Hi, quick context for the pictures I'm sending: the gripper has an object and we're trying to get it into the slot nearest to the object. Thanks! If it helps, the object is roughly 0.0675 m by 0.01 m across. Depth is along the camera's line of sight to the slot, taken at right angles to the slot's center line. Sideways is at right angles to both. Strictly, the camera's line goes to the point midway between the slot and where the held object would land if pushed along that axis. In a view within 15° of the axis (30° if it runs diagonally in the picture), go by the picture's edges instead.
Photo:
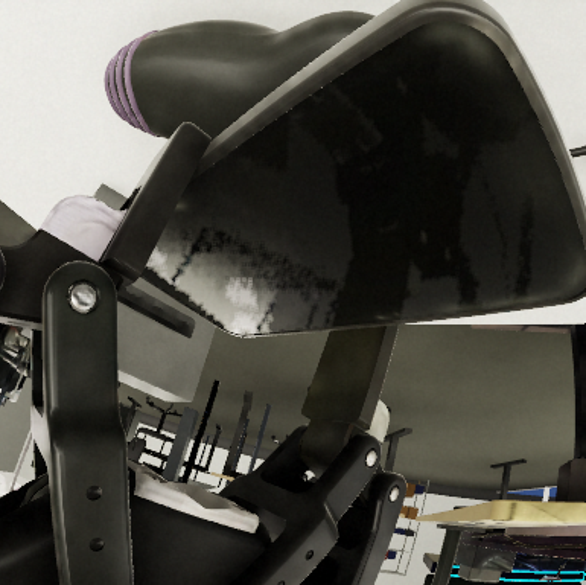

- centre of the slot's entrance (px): x=142, y=302
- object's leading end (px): x=175, y=287
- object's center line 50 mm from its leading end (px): x=251, y=262
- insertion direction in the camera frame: [-0.52, 0.21, 0.83]
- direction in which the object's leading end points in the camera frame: [-0.48, 0.13, 0.87]
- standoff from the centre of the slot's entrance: 61 mm
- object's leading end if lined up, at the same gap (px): x=202, y=274
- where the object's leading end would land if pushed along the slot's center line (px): x=120, y=313
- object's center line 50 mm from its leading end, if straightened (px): x=257, y=249

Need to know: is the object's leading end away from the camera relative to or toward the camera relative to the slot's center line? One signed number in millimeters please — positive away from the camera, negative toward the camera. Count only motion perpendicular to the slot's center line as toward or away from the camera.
-15

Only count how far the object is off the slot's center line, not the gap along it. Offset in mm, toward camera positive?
15 mm

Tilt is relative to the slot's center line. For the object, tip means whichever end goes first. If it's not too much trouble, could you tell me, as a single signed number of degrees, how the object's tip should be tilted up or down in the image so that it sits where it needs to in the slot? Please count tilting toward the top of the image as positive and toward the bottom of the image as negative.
-3°

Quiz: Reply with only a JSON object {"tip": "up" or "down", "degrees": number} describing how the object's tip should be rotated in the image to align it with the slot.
{"tip": "down", "degrees": 3}

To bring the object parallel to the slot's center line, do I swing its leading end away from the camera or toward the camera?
toward
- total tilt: 6°
